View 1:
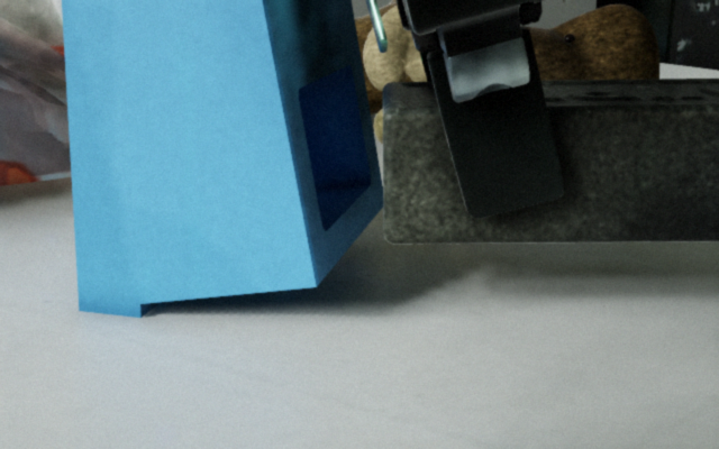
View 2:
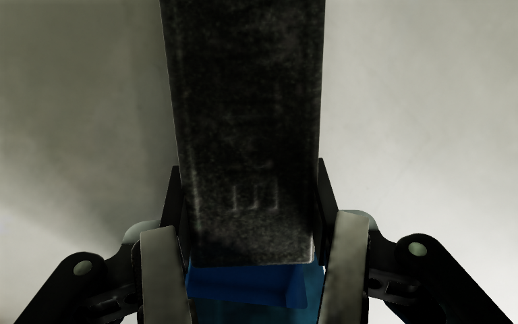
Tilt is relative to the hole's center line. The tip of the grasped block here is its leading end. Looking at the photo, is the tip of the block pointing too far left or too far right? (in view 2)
It's pointing too far right.
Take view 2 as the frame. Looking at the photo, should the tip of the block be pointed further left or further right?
It should be pointed further left.
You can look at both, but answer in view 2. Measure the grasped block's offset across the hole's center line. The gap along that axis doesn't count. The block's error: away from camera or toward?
Away from the camera.
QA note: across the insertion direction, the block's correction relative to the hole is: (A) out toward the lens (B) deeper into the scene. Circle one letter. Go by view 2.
A
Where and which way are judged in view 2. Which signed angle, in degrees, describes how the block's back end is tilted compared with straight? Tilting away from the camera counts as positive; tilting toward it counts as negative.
+7°
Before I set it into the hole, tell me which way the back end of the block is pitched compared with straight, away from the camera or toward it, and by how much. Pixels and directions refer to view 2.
Away from the camera by 7°
